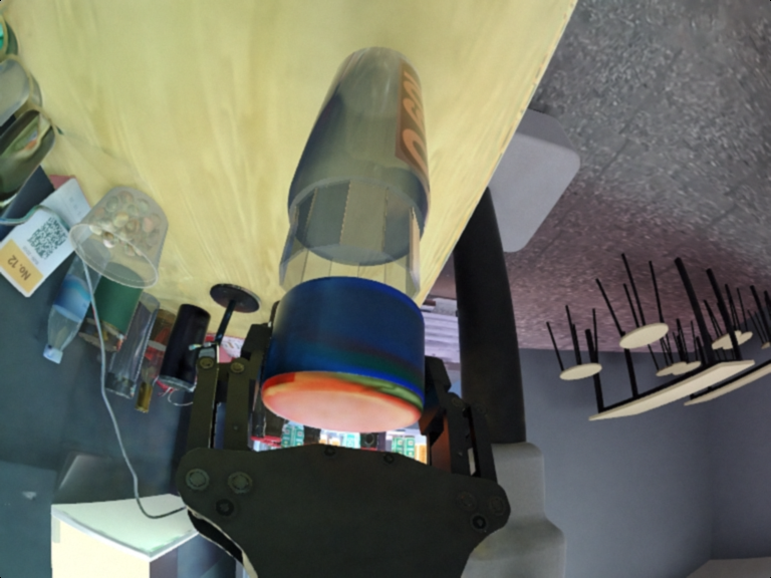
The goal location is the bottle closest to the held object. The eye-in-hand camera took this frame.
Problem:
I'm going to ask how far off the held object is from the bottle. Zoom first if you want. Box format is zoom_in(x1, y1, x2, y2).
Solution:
zoom_in(180, 120, 490, 430)
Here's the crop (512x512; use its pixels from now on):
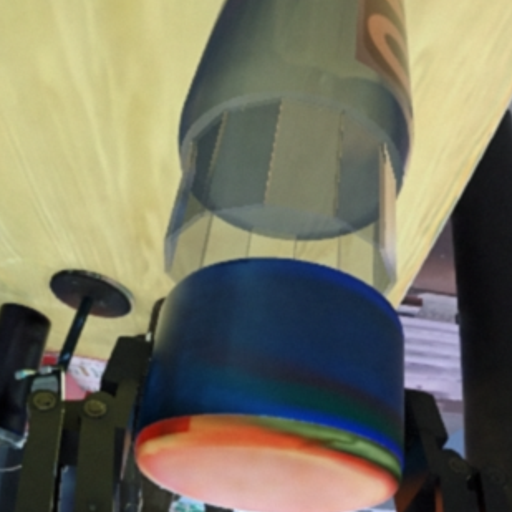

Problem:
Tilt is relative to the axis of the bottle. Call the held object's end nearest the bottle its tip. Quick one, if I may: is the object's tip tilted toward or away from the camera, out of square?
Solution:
Away

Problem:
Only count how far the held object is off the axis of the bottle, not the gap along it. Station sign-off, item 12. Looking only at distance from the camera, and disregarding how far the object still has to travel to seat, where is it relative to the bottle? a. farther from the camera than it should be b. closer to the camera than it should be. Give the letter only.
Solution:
a

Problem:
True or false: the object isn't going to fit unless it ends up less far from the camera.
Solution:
True

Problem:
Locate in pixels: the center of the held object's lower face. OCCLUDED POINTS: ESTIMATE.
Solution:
(281, 334)

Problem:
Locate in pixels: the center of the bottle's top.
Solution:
(277, 277)

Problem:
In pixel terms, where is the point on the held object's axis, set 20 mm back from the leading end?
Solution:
(273, 404)

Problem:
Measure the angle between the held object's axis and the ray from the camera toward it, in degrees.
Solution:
59°

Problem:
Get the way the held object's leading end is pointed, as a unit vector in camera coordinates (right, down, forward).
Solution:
[0.03, -0.79, 0.61]

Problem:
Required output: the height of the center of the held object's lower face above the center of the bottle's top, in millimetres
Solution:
7.3 mm

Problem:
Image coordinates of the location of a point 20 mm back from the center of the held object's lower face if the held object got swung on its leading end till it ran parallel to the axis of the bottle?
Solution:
(273, 407)

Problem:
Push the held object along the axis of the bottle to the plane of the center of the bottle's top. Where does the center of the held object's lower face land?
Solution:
(283, 309)
